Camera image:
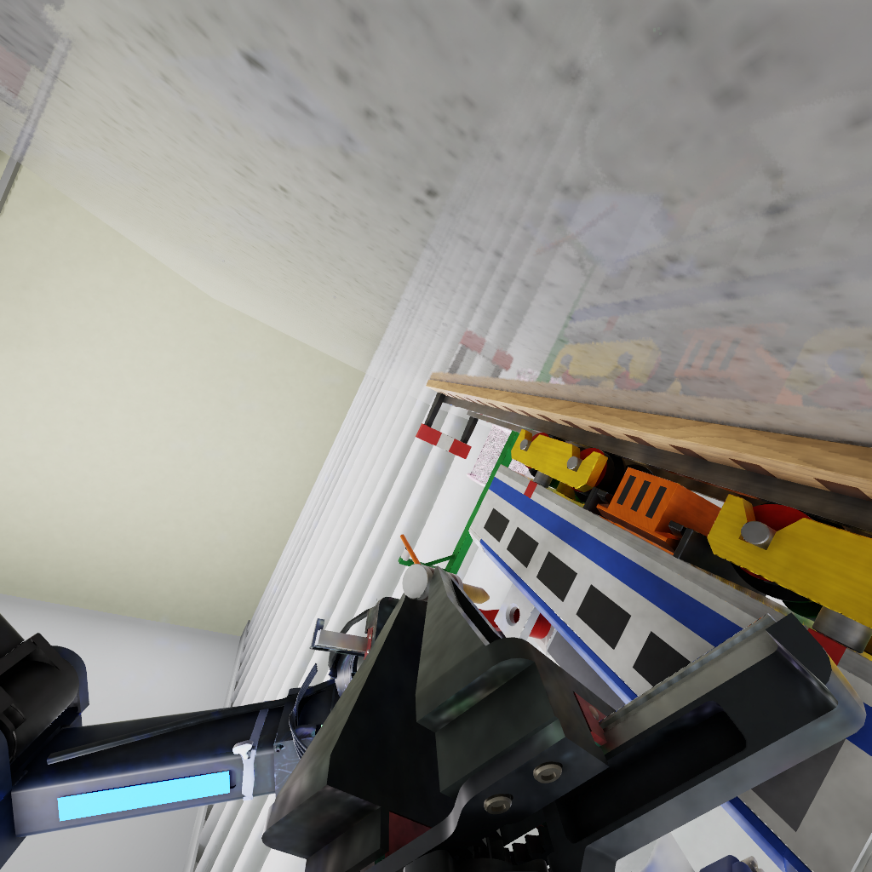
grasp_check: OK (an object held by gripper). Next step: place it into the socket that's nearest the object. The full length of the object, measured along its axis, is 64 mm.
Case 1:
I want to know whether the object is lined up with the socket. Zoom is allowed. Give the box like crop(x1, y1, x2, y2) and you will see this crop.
crop(430, 550, 550, 670)
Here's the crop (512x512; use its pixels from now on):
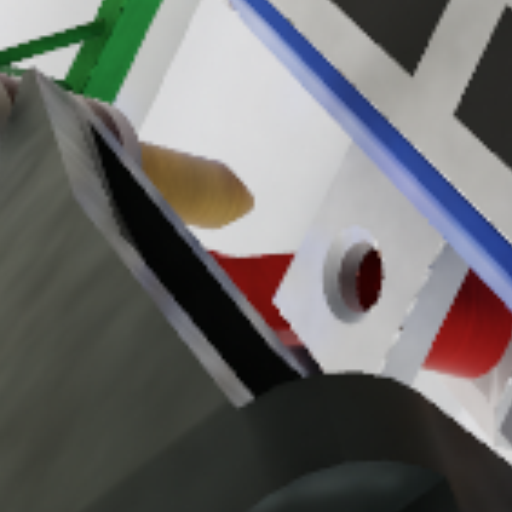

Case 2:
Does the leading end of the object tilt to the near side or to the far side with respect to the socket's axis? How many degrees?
Far side, 23 degrees

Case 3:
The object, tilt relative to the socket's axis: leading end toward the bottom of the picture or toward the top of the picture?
Up
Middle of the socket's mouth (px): (352, 275)
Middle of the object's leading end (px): (243, 201)
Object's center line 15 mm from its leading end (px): (183, 188)
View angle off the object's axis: 29 degrees
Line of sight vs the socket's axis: 48 degrees
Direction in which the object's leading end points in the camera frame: [0.58, 0.42, 0.70]
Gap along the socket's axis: 18.1 mm
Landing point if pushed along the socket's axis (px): (349, 234)
